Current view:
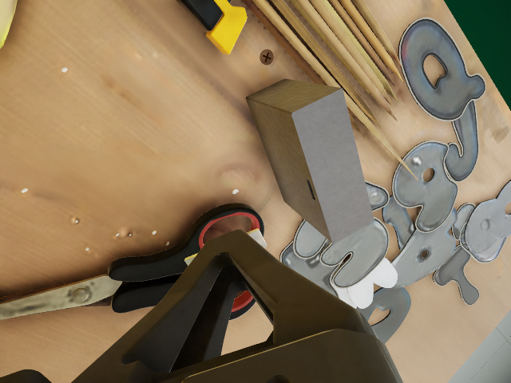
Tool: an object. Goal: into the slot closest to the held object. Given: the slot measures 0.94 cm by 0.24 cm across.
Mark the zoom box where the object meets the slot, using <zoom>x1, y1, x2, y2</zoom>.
<zoom>220, 140, 360, 280</zoom>
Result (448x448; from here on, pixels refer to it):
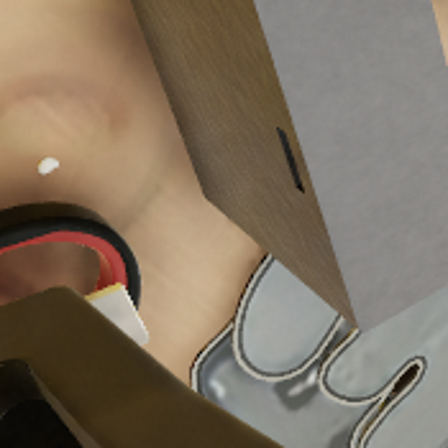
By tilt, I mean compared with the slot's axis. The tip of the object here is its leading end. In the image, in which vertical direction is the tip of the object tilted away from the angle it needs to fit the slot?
Down
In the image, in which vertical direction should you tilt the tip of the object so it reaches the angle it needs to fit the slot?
Up
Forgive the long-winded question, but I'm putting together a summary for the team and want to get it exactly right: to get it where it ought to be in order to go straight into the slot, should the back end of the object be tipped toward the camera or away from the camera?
Toward
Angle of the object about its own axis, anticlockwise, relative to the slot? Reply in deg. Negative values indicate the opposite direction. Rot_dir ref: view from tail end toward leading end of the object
-0.8
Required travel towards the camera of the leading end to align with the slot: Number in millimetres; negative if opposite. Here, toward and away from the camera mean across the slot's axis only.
-5.2
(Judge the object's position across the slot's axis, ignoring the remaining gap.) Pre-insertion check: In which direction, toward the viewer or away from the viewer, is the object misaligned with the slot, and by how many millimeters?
Toward the viewer, 5.2 mm
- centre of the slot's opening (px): (290, 160)
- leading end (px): (137, 311)
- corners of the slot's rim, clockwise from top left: (275, 125), (285, 132), (305, 194), (295, 187)
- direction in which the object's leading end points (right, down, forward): [0.92, -0.39, -0.05]
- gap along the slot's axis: 26.7 mm
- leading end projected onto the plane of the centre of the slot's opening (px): (331, 204)
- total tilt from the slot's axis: 13.6°
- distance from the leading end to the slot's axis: 8.8 mm
